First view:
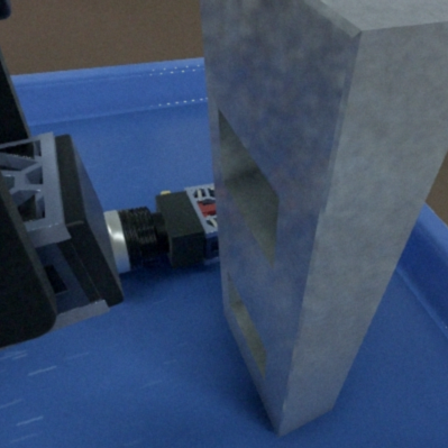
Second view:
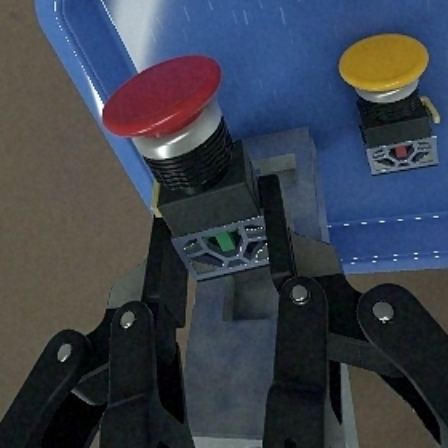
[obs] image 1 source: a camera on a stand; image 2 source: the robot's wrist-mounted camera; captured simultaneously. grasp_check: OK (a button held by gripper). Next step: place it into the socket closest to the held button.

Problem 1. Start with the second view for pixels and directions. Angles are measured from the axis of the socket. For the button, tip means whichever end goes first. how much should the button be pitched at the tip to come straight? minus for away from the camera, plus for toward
-2.8°

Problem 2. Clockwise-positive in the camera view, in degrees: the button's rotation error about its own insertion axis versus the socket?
-8.2°

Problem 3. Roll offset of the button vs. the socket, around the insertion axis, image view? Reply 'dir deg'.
ccw 8.2

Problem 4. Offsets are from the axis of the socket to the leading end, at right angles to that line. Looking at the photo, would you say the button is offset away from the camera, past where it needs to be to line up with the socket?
No

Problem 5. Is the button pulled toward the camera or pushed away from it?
pulled
